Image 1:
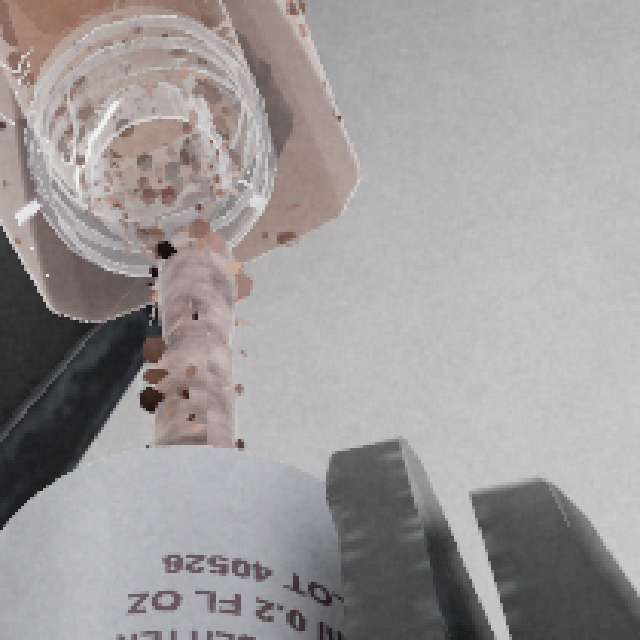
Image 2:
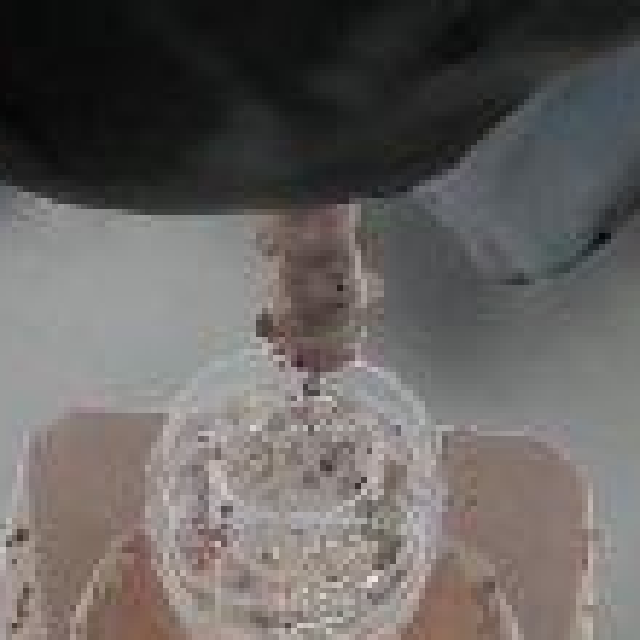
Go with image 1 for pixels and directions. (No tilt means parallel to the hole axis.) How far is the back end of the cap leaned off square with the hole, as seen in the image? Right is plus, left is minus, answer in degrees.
-10°
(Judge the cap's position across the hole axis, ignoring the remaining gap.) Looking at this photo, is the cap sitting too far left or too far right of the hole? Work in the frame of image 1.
It's sitting too far right.
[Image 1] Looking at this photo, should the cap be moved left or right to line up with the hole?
It should be moved left.
